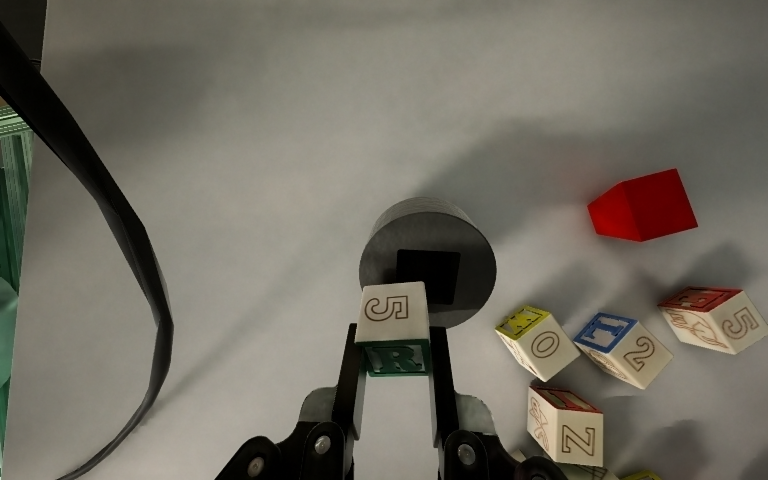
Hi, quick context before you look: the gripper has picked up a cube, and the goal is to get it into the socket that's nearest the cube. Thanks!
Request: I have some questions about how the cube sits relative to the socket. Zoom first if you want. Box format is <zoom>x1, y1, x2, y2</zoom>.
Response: <zoom>270, 220, 490, 440</zoom>
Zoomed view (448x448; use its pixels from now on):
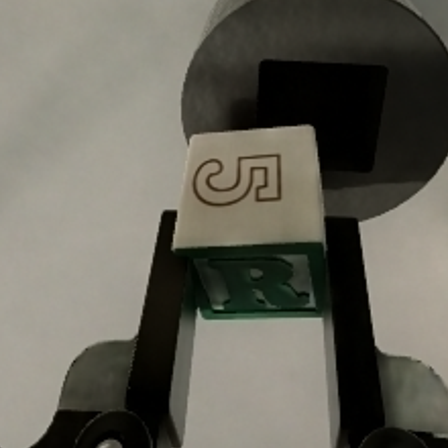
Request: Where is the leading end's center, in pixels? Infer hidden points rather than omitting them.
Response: (259, 168)
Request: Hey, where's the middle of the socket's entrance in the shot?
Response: (317, 118)
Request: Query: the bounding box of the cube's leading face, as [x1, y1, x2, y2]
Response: [188, 122, 324, 207]
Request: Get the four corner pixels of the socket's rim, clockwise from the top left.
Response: (258, 59), (389, 65), (373, 173), (253, 165)
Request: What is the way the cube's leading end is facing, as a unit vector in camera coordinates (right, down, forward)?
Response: [0.07, -0.60, 0.80]
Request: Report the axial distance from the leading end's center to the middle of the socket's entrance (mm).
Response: 6.9
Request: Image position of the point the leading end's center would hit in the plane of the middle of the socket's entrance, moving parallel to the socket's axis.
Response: (260, 153)
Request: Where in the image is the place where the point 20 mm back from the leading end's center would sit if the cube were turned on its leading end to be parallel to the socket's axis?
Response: (257, 222)
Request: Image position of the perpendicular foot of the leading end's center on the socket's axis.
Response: (320, 132)
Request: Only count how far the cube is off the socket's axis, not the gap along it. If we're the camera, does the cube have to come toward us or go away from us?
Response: toward us
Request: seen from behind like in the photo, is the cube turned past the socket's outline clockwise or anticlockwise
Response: anticlockwise
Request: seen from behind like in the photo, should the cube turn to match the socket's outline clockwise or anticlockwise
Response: clockwise
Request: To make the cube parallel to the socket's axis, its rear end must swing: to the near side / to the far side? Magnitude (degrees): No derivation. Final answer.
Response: 15° to the near side
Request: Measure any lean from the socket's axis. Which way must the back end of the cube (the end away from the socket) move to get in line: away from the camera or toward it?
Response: Toward it
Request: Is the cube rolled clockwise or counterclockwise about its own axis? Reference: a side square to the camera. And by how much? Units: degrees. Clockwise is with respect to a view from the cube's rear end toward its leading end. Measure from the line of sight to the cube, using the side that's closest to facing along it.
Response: 10° counterclockwise
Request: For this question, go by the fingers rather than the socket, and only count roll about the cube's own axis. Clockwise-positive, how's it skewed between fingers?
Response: -8°
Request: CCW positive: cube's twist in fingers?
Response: +8°
